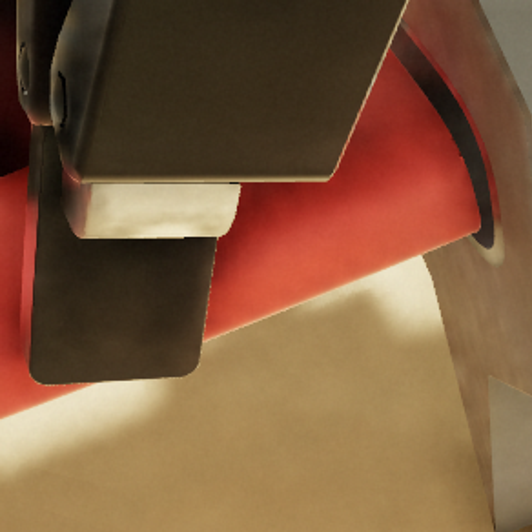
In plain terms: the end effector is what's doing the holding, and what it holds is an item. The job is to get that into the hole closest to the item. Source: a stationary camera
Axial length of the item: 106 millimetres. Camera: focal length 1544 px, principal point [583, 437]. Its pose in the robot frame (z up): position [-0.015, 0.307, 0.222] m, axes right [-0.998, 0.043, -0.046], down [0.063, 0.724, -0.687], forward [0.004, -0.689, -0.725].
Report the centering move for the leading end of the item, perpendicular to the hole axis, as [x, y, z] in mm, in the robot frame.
[0.2, -0.4, -0.4]

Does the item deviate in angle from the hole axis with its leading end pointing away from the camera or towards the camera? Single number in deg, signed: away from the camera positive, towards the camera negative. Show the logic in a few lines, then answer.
If it were straight, the item would be seen about 77° from end-on
It's seen about 79° from end-on
Its tail end leans 79 - 77 = 2° away from the camera, so its leading end points towards the camera
Final answer: -2

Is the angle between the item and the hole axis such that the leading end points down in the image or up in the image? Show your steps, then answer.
Leading end at [424, 126]
50 mm back along its center line: [98, 258]
If it were straight, that would be at [86, 228]
The difference has a component of 32.2 px down in the image
At about 7.37 px/mm, that's 32.2 / 7.37 = 4.4 mm
Its tail end leans asin(4.4 / 50) = 5° that way, so its leading end points up in the image
Final answer: Up

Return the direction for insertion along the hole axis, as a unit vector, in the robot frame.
[-0.92, -0.38, 0.00]

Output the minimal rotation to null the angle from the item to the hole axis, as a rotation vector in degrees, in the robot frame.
[2, -5, -1]

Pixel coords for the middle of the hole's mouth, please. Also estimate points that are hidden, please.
[430, 124]

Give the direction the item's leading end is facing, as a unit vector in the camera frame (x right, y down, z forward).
[0.89, -0.41, 0.20]

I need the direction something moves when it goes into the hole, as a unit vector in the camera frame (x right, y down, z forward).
[0.91, -0.33, 0.26]

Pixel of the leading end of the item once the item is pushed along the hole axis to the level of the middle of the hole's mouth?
[431, 123]

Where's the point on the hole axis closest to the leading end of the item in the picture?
[423, 126]
